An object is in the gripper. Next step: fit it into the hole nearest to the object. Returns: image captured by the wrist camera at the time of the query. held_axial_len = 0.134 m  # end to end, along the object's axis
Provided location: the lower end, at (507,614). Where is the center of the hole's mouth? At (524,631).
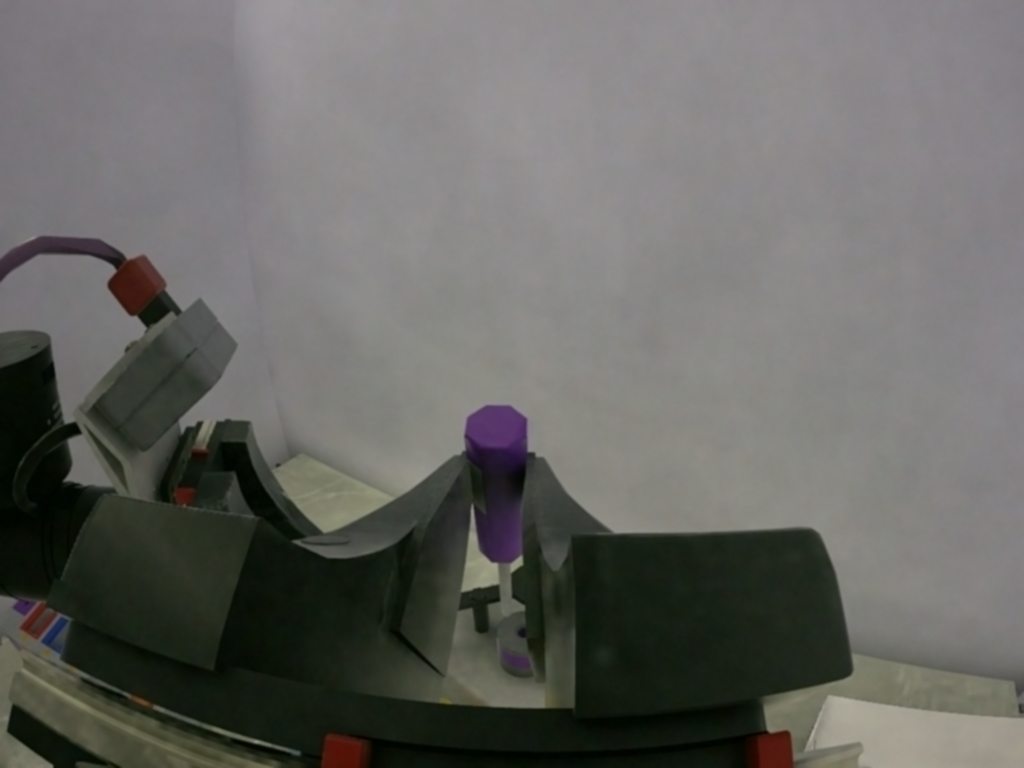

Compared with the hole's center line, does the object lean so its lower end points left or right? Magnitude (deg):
Left, 0.2°
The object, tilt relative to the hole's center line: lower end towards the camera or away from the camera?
Away
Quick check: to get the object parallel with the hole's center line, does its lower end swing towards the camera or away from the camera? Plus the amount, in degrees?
Towards, 17.7°
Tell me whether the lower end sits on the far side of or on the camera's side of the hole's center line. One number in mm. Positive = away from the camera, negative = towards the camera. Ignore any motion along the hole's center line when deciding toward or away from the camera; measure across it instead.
-0.8
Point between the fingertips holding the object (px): (498,448)
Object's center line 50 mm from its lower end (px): (504,568)
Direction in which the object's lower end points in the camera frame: [0.01, 0.75, 0.67]
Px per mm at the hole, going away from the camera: 1.5
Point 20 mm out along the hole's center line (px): (524,606)
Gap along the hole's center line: 15.2 mm
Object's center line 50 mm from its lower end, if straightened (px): (503,539)
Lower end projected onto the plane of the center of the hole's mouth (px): (507,632)
